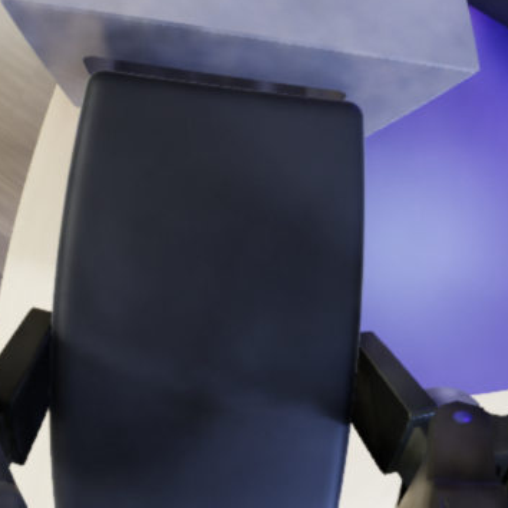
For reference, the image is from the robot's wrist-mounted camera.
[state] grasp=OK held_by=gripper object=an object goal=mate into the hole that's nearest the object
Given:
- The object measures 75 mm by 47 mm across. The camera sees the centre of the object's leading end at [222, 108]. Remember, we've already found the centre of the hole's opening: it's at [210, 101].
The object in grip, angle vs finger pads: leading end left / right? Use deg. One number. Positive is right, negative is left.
-1
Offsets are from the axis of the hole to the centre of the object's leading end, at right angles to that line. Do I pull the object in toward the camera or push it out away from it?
Push it out away from the camera, 5.8 mm.
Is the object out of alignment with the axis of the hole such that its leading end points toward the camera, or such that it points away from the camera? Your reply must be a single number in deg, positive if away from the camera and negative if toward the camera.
0
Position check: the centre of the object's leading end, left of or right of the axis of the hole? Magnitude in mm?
3.9 mm right
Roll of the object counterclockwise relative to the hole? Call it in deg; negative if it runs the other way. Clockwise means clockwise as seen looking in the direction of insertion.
0
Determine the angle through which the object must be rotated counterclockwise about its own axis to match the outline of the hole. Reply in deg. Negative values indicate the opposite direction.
0
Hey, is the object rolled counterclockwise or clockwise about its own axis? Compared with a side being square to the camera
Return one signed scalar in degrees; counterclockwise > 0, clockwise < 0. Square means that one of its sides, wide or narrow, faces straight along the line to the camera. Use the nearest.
-4
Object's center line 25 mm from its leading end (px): [214, 190]
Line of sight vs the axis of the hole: 72°
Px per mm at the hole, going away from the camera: 1.0
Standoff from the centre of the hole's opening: 3.6 mm
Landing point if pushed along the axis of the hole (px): [223, 97]
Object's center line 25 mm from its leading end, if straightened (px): [214, 190]
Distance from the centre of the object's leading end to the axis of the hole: 7.0 mm
